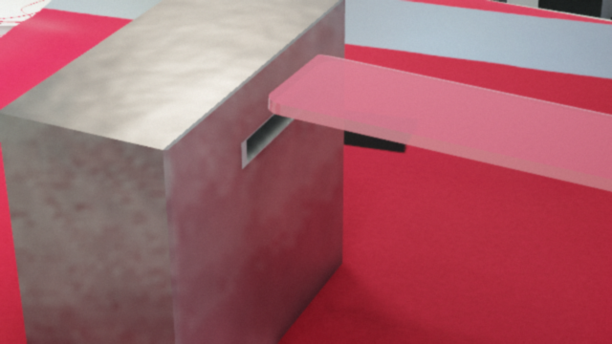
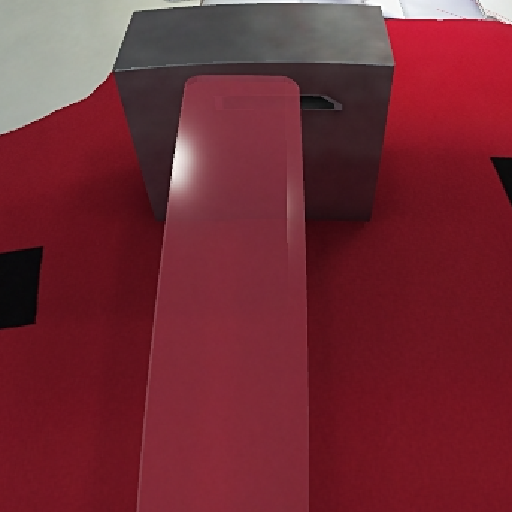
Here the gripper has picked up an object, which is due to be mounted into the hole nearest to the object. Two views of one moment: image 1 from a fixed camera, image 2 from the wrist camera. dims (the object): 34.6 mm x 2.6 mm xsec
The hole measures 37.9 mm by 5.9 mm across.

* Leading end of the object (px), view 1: (294, 78)
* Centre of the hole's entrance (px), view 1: (283, 117)
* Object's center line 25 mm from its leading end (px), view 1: (399, 101)
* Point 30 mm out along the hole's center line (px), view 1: (400, 141)
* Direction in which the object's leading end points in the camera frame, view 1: [-0.91, -0.22, 0.35]
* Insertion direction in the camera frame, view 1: [-0.91, -0.20, 0.37]
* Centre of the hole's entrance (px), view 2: (278, 102)
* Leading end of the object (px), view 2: (242, 78)
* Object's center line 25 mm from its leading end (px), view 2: (239, 129)
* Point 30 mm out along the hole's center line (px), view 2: (277, 160)
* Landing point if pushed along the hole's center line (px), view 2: (243, 63)
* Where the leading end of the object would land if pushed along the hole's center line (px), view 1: (261, 71)

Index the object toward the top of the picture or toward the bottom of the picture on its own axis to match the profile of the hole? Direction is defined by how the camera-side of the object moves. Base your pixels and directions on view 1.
Down

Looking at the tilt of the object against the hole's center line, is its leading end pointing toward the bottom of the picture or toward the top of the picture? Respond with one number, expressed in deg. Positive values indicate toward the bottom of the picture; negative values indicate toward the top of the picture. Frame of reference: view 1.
-1

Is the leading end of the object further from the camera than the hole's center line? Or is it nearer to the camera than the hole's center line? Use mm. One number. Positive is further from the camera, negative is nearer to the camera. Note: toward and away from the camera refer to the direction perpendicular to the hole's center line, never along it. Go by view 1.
-17.2

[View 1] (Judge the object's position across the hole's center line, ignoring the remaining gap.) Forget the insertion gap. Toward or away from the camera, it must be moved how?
Away from the camera

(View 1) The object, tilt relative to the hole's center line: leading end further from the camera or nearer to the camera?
Nearer

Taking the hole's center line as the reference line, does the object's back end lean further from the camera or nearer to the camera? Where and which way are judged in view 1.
Further

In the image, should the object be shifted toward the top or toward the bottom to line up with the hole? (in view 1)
Toward the bottom

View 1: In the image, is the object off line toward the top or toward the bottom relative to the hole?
Toward the top

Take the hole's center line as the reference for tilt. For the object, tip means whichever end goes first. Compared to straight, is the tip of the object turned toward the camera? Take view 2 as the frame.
Yes
